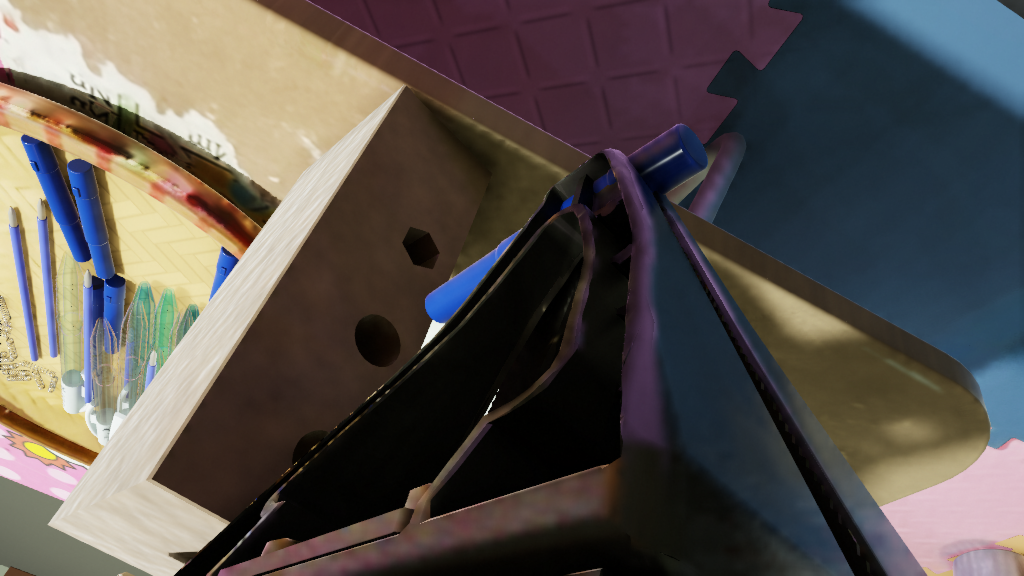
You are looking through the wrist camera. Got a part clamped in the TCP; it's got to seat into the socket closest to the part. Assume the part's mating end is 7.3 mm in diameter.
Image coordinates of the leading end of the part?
(437, 308)

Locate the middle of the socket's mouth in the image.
(378, 340)

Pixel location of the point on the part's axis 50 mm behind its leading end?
(652, 171)

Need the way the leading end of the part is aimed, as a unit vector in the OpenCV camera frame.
[-0.68, 0.41, 0.61]

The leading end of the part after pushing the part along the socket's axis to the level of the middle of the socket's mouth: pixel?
(372, 342)

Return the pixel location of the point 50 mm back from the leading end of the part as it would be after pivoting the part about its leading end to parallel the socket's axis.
(664, 193)

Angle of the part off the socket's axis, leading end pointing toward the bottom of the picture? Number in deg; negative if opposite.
4

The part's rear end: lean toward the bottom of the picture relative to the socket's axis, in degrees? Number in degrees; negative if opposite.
-4

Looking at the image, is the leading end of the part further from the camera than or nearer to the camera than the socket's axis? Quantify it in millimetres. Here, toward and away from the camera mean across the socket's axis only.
Nearer, 2 mm
